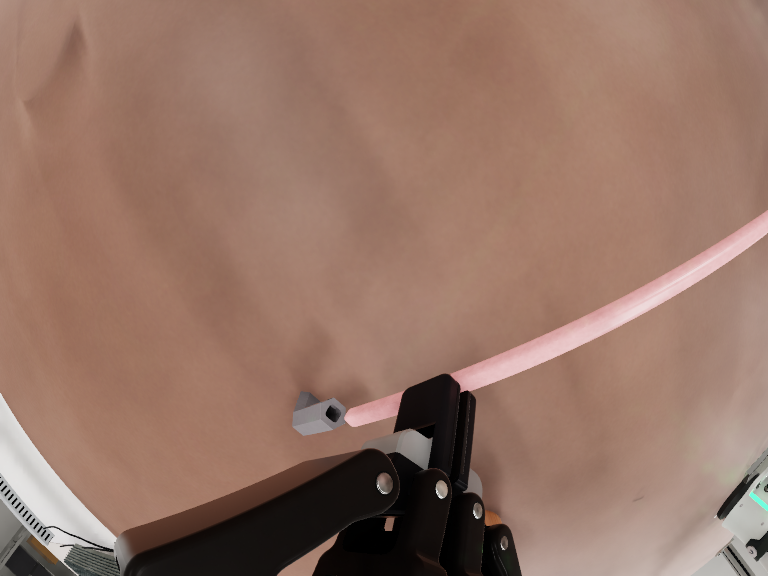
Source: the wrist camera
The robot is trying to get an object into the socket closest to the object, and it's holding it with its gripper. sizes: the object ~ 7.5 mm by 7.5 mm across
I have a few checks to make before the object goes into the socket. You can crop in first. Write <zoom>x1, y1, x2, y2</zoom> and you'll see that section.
<zoom>300, 380, 400, 480</zoom>
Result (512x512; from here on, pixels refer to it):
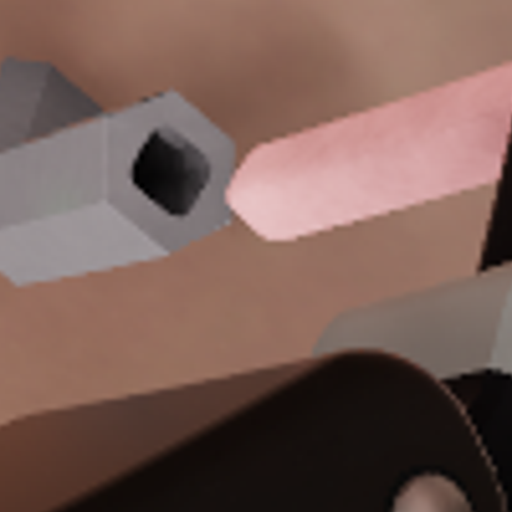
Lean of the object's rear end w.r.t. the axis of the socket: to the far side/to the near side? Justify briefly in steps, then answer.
If it were straight, the object would be seen about 36° from end-on
It's seen about 41° from end-on
Its rear end leans 41 - 36 = 5° to the far side, so its leading end points to the near side
Final answer: far side
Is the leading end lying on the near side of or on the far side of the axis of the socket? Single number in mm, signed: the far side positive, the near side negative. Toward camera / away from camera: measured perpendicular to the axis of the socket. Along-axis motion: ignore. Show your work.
Leading end at (253,197), socket at (171,171)
Gap along the axis ≈ 18.6 mm
Pushed straight in, it lands at (147,224)
Its miss has a component of 37.6 px to the near side
Scale that way ≈ 8.29 px/mm
Offset = 37.6 / 8.29 = 4.5 mm
Final answer: -4.5
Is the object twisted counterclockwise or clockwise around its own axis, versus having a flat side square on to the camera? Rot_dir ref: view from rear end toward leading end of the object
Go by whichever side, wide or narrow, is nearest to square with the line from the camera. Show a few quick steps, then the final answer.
Across its leading end, its midline runs from (228,172) to (278,221)
Square to the camera, that would run from (242,161) to (264,233)
So it's rolled about 36° counterclockwise
Final answer: counterclockwise
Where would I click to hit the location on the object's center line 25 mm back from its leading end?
(448,139)
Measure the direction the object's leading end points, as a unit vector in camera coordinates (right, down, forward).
[-0.70, 0.45, 0.55]
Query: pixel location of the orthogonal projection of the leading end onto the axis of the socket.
(277,139)
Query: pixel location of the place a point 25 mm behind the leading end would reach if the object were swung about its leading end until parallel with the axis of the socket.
(429,149)
